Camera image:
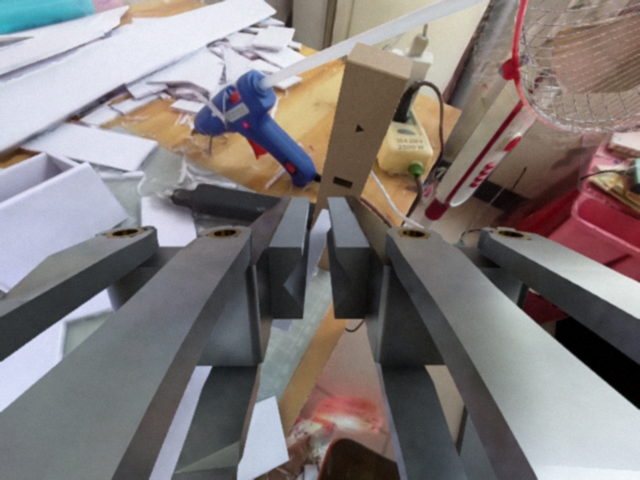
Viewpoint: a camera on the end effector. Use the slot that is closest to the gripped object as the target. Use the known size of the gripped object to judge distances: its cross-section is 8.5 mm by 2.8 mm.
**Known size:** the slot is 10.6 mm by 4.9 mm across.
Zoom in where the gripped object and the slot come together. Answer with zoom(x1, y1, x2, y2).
zoom(270, 150, 410, 290)
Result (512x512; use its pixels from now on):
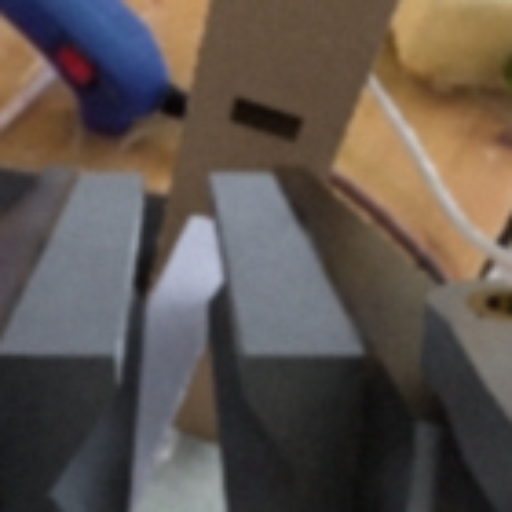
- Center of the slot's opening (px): [265, 119]
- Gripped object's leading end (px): [219, 228]
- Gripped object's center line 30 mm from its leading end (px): [149, 382]
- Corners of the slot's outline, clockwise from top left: [234, 95], [303, 118], [295, 142], [228, 120]
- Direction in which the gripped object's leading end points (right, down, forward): [0.30, -0.68, 0.66]
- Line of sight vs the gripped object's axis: 42 degrees
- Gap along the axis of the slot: 19.1 mm
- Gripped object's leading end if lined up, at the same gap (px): [230, 210]
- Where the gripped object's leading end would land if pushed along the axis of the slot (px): [254, 138]
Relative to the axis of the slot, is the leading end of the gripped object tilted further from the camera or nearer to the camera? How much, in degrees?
Further, 7 degrees
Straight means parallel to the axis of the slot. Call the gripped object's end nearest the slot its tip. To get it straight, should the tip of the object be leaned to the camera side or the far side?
Lean it 7° to the camera side.
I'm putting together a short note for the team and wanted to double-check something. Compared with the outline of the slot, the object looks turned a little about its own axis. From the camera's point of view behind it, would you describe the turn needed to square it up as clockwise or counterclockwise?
Clockwise
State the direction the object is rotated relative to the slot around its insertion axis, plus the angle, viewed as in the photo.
counterclockwise, 9°
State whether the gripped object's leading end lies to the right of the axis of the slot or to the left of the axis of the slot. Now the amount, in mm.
Left, 0.6 mm
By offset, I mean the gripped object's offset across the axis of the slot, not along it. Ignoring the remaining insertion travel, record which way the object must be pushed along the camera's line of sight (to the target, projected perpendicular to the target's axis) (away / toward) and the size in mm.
Toward, 4.3 mm
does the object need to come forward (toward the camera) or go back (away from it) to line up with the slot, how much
forward, 4.3 mm
